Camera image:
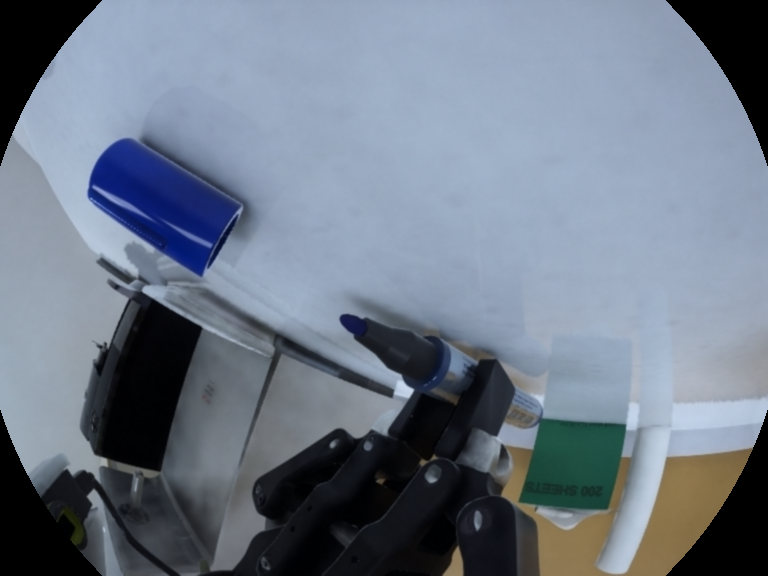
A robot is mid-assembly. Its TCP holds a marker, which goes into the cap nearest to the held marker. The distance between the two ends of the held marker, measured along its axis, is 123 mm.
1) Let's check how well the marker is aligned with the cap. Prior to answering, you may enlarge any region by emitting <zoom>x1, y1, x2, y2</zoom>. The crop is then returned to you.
<zoom>120, 140, 430, 450</zoom>
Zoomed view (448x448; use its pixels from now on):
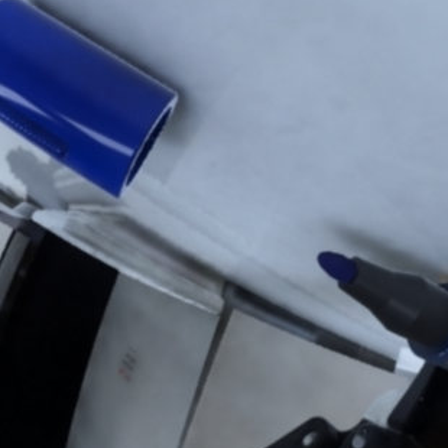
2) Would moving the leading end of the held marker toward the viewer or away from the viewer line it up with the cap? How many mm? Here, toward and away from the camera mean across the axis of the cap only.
Hard to tell from this view: probably between 11.0 mm toward and 1.0 mm toward. I'd look again from closer, or from another side.
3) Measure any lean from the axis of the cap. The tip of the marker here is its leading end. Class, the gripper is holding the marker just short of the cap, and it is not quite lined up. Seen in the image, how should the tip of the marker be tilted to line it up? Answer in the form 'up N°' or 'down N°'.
down 2°
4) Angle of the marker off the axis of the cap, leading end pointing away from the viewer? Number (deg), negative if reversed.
0
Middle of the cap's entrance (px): (148, 146)
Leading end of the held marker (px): (318, 255)
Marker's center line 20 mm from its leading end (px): (399, 300)
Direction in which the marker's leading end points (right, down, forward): [-0.74, -0.50, -0.46]
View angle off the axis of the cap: 84°
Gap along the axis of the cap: 33.9 mm
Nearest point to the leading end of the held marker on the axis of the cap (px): (329, 248)
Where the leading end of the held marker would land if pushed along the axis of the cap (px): (143, 158)
